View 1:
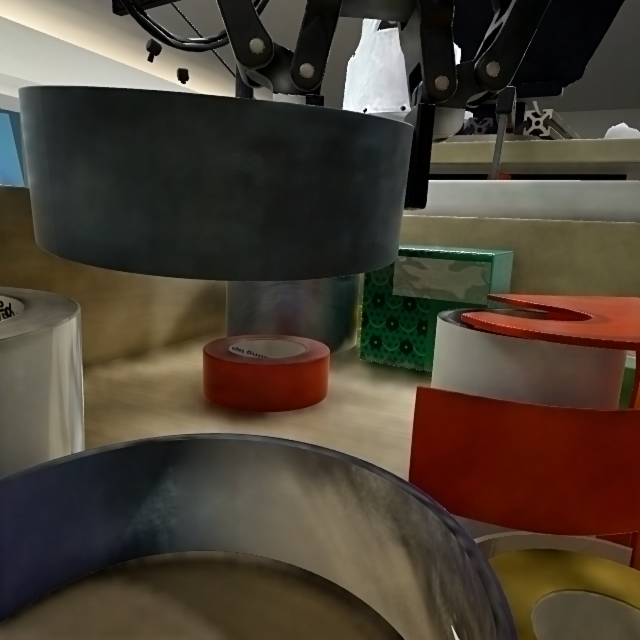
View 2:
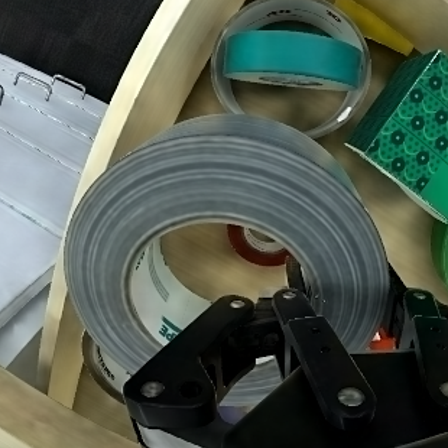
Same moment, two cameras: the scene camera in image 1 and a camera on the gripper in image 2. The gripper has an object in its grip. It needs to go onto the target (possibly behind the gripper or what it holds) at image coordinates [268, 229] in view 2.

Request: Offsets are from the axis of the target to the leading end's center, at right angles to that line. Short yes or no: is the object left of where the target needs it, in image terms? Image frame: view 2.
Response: Yes
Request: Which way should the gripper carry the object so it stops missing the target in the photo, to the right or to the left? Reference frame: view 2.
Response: It should carry it to the right.
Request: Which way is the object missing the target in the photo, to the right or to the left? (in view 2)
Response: It's missing it to the left.
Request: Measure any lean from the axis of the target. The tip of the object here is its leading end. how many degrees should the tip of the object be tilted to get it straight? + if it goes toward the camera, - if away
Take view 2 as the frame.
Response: -7°
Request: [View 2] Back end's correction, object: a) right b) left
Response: b
